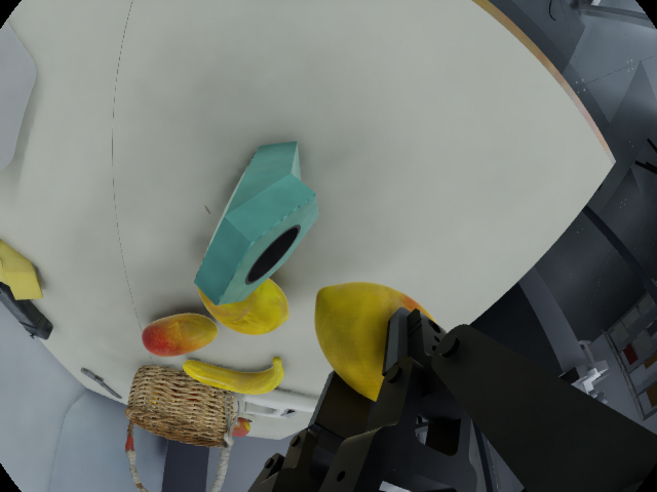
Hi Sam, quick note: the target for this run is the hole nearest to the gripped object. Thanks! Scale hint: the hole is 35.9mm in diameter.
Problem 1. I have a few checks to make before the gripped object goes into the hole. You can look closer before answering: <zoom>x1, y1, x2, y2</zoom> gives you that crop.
<zoom>240, 190, 440, 390</zoom>
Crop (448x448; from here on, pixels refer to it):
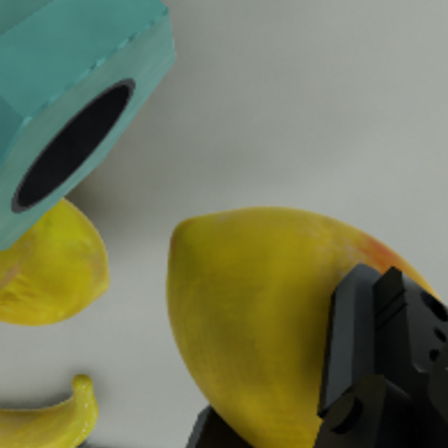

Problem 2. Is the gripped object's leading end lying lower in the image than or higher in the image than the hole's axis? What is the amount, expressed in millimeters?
higher, 2.2 mm

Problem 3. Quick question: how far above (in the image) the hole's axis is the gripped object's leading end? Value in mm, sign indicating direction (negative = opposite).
2.2

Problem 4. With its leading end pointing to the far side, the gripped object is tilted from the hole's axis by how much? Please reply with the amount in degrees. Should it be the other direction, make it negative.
9

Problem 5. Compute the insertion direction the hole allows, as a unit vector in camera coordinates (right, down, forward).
[-0.75, -0.65, 0.10]

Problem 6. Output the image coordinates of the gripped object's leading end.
[176, 225]

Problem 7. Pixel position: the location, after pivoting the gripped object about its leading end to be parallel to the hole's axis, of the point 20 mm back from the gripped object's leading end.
[246, 286]

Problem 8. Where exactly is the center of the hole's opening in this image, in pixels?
[74, 147]

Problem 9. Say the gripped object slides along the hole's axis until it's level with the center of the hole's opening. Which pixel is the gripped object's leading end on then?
[81, 139]

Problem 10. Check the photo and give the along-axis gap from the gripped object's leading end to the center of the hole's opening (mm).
28.3 mm

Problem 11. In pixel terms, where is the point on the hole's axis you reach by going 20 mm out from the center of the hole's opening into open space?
[141, 208]
